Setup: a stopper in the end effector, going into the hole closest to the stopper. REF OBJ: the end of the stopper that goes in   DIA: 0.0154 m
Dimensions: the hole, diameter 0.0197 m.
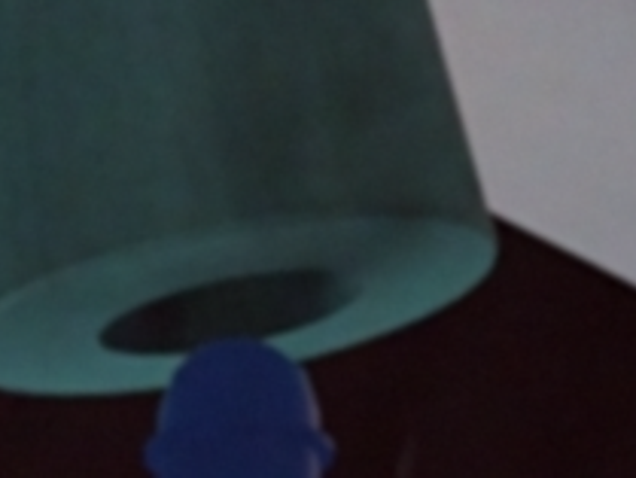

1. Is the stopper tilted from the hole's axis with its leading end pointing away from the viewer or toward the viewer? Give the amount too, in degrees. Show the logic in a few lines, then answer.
If it were straight, the stopper would be seen about 78° from end-on
It's seen about 68° from end-on
Its rear end leans 78 - 68 = 10° toward the viewer, so its leading end points away from the viewer
Answer: 10° away

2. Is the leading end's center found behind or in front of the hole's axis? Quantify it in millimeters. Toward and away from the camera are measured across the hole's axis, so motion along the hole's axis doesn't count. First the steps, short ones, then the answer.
Leading end at [237, 358], hole at [232, 314]
Gap along the axis ≈ 3.0 mm
Pushed straight in, it lands at [229, 315]
Its miss has a component of 0.5 px toward the viewer
Scale that way ≈ 3.47 px/mm
Offset = 0.5 / 3.47 = 0.1 mm
Answer: 0.1 mm in front

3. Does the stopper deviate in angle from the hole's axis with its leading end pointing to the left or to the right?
right
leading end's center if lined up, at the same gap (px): [240, 357]
